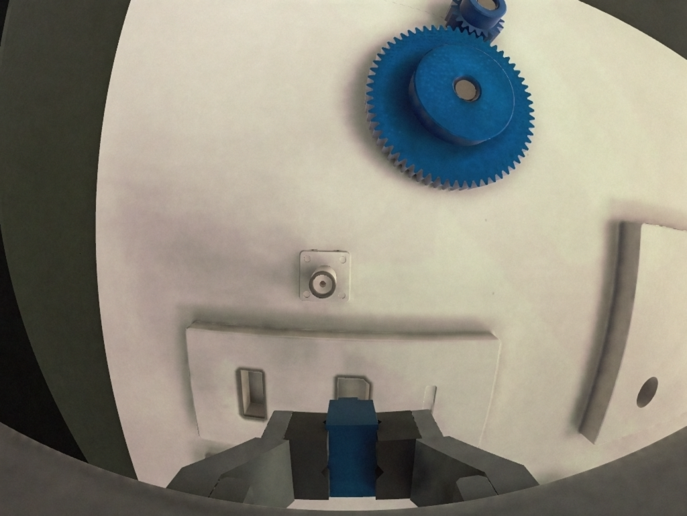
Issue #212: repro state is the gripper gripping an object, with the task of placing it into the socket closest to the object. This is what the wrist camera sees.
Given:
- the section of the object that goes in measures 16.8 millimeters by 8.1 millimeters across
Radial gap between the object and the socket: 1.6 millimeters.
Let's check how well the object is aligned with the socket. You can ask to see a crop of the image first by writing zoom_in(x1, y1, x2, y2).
zoom_in(310, 270, 520, 480)
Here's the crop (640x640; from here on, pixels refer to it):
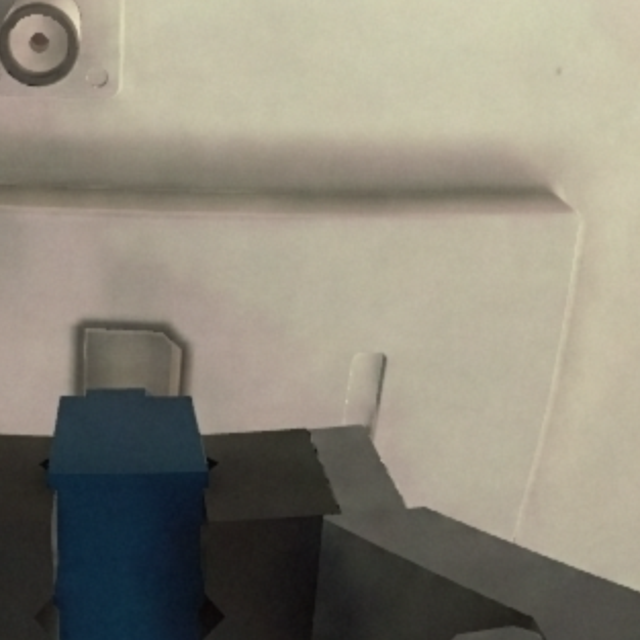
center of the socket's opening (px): (130, 403)
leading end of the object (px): (127, 463)
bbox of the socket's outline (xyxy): [81, 330, 181, 471]
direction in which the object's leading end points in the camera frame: [0.01, 0.07, 1.00]
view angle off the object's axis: 24°
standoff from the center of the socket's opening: 1.94 cm
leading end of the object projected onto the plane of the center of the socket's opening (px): (124, 372)

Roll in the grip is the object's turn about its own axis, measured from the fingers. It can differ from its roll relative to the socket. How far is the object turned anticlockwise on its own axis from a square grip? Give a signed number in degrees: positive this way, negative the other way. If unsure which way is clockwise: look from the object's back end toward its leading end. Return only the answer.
1

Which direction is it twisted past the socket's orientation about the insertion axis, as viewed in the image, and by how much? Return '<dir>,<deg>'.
counterclockwise,3

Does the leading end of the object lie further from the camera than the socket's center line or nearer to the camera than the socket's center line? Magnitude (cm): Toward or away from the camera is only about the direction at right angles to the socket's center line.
nearer, 0.44 cm

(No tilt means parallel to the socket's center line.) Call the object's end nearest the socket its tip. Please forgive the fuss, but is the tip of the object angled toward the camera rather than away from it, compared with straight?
No
